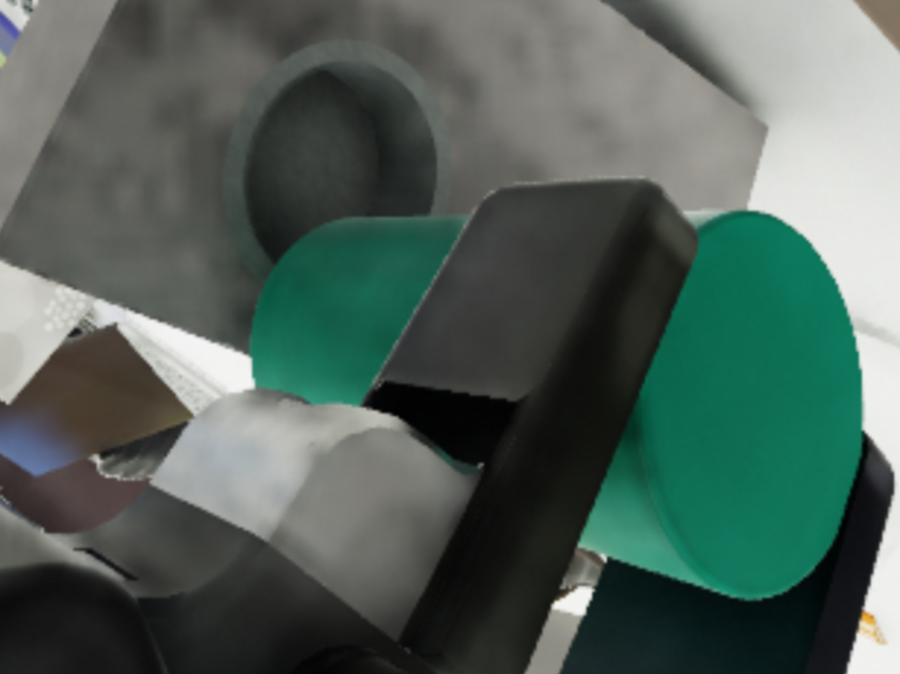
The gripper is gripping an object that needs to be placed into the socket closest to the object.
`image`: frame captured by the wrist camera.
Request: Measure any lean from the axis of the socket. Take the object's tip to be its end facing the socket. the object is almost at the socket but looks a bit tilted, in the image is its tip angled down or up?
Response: its tip is angled down.
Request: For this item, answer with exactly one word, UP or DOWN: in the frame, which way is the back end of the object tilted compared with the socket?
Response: UP
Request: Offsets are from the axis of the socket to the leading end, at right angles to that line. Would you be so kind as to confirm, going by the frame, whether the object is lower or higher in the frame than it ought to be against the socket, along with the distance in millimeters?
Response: Lower, 20.0 mm
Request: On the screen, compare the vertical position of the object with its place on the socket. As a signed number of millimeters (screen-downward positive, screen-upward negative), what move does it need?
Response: -20.0 mm
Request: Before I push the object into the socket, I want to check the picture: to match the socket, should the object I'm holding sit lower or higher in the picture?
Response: higher
